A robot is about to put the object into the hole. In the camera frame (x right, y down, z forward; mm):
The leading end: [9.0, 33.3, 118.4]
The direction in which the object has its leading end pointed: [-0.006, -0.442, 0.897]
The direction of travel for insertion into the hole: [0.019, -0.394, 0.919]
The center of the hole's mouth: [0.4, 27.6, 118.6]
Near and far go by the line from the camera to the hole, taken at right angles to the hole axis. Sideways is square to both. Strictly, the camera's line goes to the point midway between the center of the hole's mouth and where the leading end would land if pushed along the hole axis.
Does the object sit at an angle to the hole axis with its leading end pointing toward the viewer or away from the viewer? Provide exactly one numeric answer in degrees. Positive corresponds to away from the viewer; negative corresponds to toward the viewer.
-3
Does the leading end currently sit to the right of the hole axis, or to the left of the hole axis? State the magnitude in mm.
Right, 8 mm
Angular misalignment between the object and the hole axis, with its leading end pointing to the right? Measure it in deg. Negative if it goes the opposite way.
-1
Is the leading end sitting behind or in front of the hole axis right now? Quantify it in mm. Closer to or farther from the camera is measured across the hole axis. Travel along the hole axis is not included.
Behind, 6 mm
